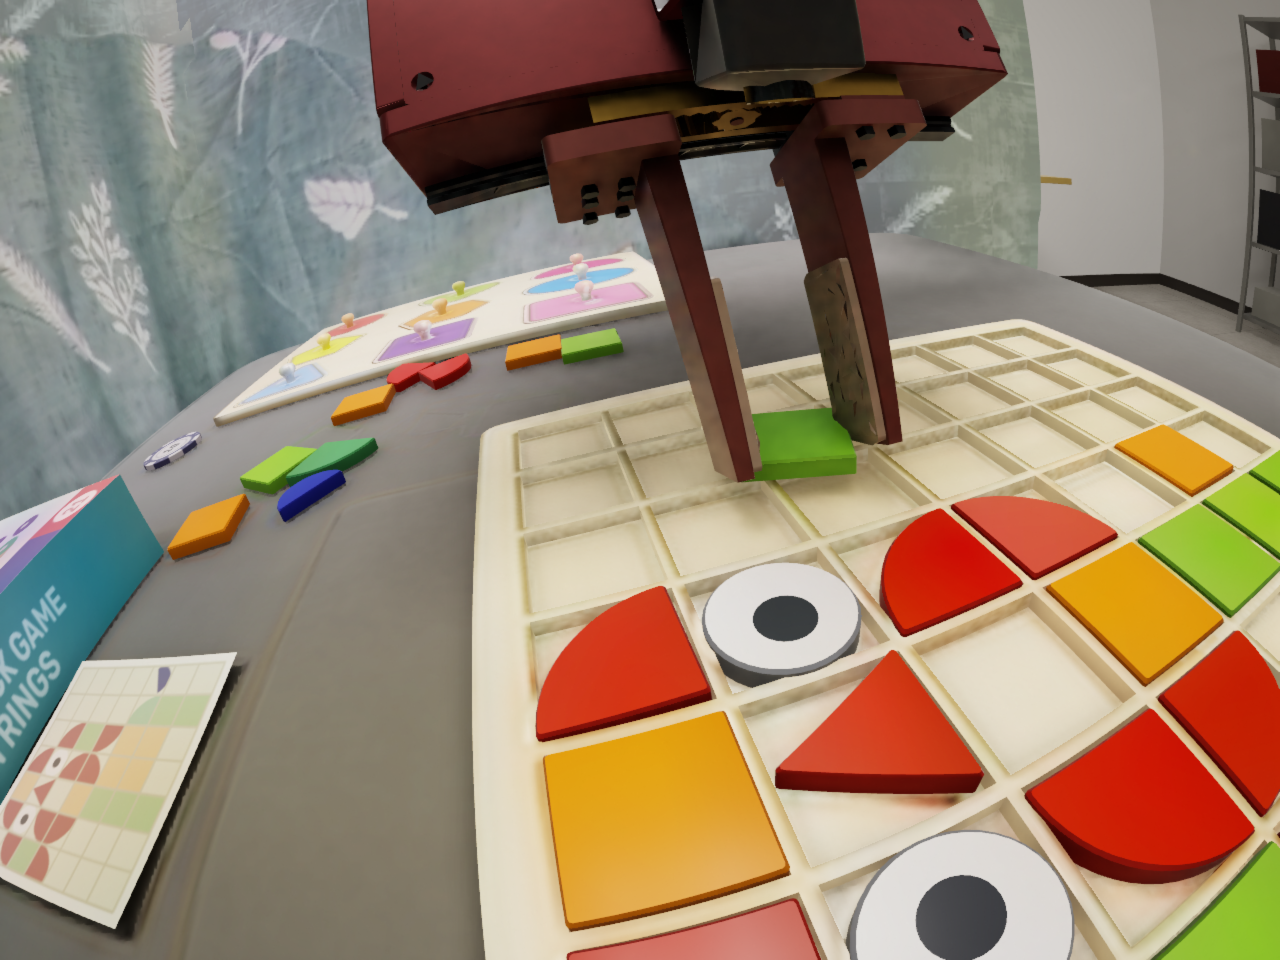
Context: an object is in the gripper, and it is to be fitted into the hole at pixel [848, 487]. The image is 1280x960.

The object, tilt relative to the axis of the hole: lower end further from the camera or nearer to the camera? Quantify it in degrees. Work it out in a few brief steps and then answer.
If it were straight, the object would be seen about 62° from end-on
It's seen about 62° from end-on
Its back end leans 62 - 62 = 0°
Final answer: 0°

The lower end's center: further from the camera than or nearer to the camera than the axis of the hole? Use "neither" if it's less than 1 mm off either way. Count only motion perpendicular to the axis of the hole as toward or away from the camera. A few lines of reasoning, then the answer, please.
Lower end at (794, 450), hole at (848, 487)
Gap along the axis ≈ 1.7 mm
Pushed straight in, it lands at (794, 456)
Its miss has a component of 30.9 px further from the camera
Scale that way ≈ 2.24 px/mm
Offset = 30.9 / 2.24 = 13.8 mm
Final answer: further

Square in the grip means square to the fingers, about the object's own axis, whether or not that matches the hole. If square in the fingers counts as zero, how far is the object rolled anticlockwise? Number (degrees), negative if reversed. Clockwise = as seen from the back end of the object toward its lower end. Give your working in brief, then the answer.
Across its lower end, its midline runs from (739, 454) to (848, 446)
Square in the fingers, that would run from (742, 462) to (843, 438)
So it's rolled about 19° clockwise
Final answer: -19

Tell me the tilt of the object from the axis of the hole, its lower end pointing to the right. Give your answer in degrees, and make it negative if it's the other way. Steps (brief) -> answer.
Lower end at (794, 450)
10 mm back along its center line: (791, 411)
If it were straight, that would be at (792, 411)
The difference has a component of 1.1 px to the left
At about 4.36 px/mm, that's 1.1 / 4.36 = 0.3 mm
Its back end leans asin(0.3 / 10) = 2° that way, so its lower end points to the right
Final answer: 2

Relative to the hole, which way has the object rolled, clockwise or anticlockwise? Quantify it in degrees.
21° clockwise

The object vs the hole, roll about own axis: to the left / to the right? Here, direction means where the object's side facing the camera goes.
left

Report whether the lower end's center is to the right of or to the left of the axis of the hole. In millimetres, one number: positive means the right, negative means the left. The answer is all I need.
-12.2

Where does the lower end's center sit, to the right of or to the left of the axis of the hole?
left
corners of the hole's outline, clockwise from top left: (769, 473), (868, 447), (933, 502), (822, 537)
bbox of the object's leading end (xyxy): [738, 422, 857, 482]
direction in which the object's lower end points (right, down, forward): [0.18, 0.86, 0.48]
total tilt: 1°
